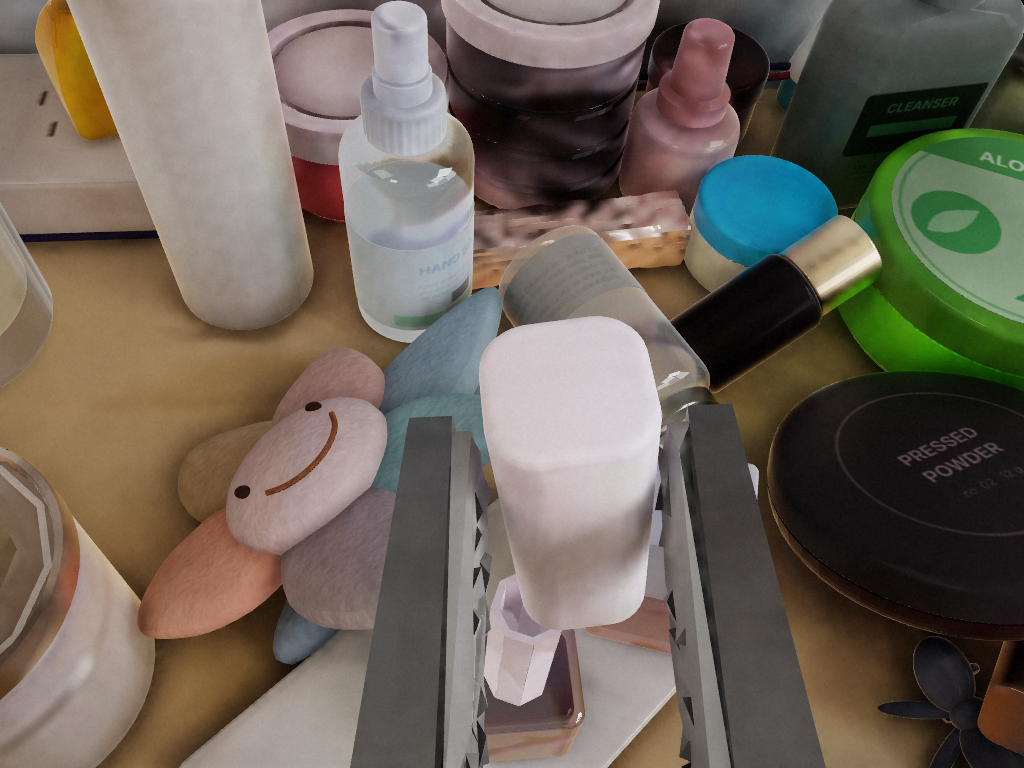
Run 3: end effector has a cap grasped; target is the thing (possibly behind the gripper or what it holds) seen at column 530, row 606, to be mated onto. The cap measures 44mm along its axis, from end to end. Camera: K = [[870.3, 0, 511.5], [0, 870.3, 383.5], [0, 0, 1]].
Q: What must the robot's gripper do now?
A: Swing the cap's back end 8° to the right and 3° away from the viewer, pivoting on its leading end. Move the cap 0.0059 m to the left and 0.0099 m away from the viewer. Then guide it straight on.
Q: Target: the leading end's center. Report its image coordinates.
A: [579, 568]
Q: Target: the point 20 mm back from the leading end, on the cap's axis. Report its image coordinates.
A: [575, 500]
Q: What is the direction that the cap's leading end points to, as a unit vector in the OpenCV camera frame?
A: [0.09, 0.56, 0.82]
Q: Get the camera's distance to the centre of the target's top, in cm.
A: 16.2 cm
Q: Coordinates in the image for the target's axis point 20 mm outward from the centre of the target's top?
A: [539, 561]
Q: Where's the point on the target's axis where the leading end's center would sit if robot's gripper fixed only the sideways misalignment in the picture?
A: [552, 493]
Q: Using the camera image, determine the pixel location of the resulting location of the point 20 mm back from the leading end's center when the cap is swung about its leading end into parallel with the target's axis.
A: [600, 498]
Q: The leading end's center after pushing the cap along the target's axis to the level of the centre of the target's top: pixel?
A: [549, 668]
